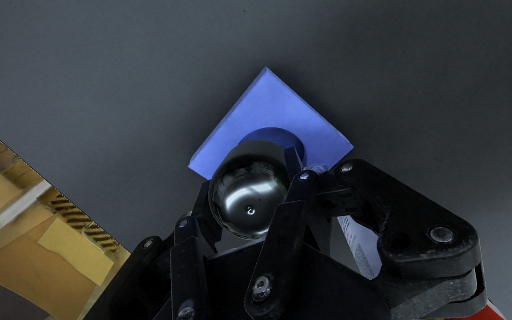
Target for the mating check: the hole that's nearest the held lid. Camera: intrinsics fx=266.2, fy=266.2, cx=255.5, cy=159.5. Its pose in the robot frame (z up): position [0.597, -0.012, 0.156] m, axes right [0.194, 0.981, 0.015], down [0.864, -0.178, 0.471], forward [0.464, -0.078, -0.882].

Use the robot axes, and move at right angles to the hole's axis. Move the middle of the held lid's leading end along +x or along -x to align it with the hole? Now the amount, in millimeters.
-x, 3.4 mm

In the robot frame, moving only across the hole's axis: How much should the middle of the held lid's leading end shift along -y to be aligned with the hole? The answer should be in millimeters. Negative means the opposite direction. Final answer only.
-9.7

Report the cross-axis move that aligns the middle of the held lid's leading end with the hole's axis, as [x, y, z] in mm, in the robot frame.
[-3.4, 9.7, 0.0]

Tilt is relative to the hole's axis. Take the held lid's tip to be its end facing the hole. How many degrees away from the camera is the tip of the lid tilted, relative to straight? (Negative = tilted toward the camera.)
12.9°

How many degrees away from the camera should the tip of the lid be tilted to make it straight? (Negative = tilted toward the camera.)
-12.9°

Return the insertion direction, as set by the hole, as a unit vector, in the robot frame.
[0.00, 0.00, -1.00]

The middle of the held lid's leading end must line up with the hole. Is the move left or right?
right

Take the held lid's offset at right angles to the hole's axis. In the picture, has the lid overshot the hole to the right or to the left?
It has overshot to the left.

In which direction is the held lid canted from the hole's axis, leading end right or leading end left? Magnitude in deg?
right, 4.8°

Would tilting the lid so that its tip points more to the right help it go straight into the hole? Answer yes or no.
no

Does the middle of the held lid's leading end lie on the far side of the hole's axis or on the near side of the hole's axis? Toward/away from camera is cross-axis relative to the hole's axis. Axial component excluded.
far side

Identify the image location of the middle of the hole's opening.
[270, 162]

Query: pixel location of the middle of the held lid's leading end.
[258, 176]

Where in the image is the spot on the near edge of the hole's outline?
[267, 127]

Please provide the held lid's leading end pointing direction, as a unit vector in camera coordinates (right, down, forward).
[0.09, -0.27, 0.96]

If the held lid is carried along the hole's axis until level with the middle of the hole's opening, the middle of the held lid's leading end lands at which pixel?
[257, 168]

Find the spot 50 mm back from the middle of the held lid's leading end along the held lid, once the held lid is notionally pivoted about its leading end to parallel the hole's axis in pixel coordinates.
[260, 225]
